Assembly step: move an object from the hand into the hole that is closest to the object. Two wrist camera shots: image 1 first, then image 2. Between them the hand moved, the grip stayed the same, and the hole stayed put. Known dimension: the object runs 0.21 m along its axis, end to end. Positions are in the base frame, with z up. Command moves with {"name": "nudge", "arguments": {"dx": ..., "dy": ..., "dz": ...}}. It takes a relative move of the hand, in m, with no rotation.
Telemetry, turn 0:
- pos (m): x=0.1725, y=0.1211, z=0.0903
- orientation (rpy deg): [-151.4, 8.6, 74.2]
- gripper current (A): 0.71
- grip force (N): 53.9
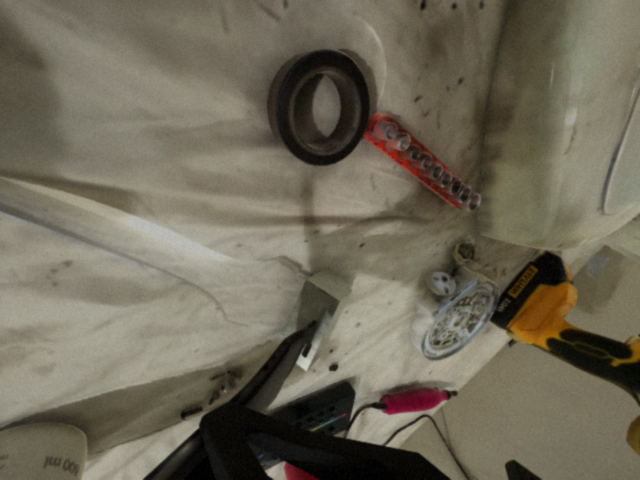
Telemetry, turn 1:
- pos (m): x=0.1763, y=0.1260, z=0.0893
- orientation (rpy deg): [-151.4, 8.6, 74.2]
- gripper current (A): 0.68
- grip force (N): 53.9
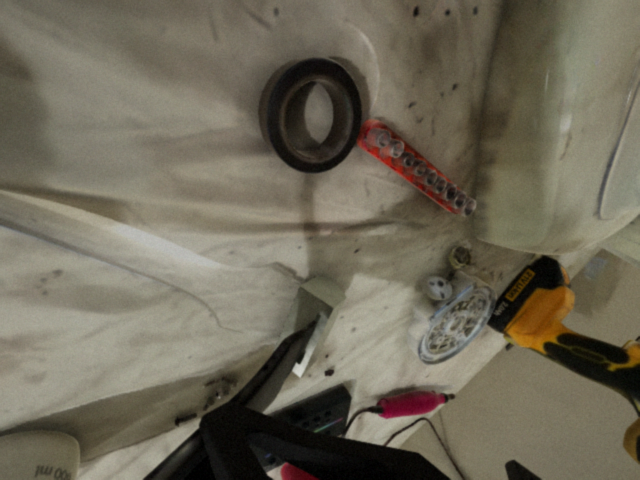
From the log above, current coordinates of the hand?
x=0.1763, y=0.1260, z=0.0893
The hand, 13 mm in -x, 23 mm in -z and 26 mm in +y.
{"name": "nudge", "arguments": {"dx": -0.0130, "dy": 0.0260, "dz": -0.0230}}
